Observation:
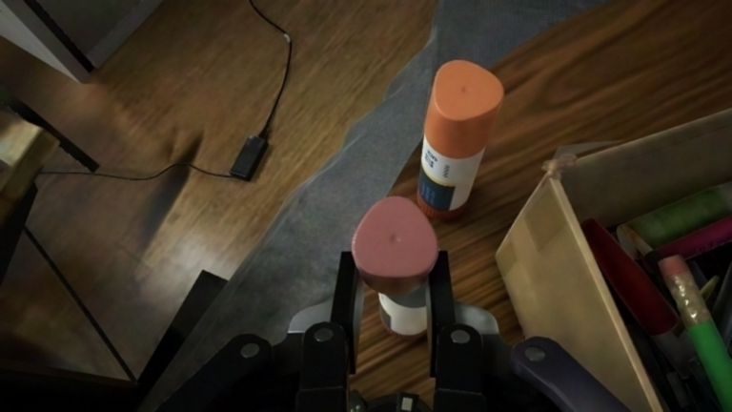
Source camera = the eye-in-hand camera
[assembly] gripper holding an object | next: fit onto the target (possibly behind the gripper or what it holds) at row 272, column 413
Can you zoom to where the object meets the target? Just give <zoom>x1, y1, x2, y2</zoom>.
<zoom>300, 160, 490, 350</zoom>
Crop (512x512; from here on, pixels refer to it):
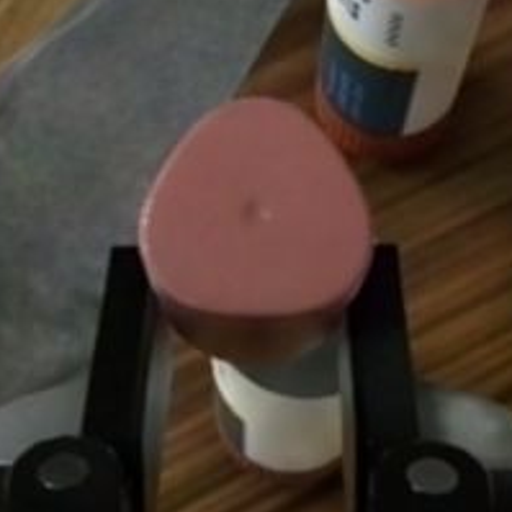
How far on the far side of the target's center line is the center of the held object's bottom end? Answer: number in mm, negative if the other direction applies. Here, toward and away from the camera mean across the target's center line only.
1
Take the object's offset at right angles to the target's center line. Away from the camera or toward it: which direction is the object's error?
Away from the camera.
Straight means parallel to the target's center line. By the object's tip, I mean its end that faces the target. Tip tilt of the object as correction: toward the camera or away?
As correction, the tip should be tilted 3° toward the camera.
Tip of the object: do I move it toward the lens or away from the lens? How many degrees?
Toward the lens, 3°
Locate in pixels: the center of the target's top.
(305, 302)
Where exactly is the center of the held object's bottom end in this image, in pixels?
(254, 260)
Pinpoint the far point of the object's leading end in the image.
(264, 158)
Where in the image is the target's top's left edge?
(207, 292)
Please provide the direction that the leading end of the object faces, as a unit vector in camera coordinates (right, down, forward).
[0.04, 0.31, 0.95]
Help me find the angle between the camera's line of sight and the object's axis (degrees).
13°
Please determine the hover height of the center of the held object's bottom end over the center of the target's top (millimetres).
13 mm
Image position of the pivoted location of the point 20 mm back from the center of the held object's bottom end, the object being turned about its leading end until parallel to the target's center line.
(255, 211)
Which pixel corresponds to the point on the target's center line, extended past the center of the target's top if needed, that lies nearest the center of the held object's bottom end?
(309, 275)
